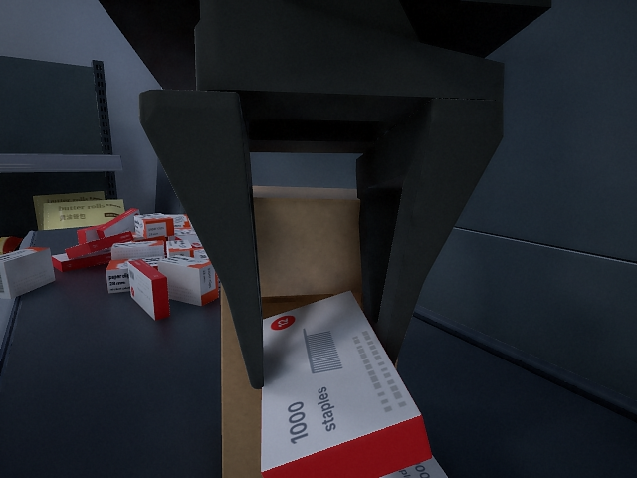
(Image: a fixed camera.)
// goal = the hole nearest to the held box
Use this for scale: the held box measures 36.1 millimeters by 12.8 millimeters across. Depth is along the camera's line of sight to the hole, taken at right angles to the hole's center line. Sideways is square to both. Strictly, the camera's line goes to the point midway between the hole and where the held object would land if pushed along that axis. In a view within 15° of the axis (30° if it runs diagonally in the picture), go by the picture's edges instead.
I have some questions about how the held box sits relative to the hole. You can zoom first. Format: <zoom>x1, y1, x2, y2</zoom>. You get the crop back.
<zoom>190, 188, 480, 478</zoom>
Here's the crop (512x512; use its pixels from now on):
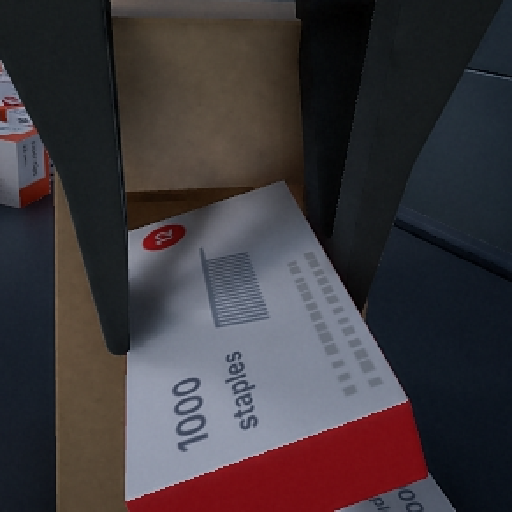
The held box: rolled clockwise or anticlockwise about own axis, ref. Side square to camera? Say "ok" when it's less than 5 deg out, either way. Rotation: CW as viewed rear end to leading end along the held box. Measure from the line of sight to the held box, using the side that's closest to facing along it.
ok
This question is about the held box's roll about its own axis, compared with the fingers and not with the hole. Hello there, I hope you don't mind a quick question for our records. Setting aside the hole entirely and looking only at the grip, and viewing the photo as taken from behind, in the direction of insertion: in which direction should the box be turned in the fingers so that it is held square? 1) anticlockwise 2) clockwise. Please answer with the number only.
2
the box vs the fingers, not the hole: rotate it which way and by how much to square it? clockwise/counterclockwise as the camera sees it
clockwise, 17°
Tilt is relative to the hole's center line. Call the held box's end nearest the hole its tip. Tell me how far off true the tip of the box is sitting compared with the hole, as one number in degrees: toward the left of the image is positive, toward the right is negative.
-6°
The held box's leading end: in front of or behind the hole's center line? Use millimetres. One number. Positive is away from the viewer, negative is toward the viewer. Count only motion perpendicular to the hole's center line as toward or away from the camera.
-0.2
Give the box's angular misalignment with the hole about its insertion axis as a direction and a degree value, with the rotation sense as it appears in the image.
anticlockwise 20 deg
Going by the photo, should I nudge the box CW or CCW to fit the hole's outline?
Nudge it 20° CW.
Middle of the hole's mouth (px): [212, 226]
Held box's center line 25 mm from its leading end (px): [231, 293]
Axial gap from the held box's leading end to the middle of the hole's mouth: 2.1 mm
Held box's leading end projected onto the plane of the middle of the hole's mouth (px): [212, 226]
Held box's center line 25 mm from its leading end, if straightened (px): [245, 289]
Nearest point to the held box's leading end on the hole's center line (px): [214, 230]
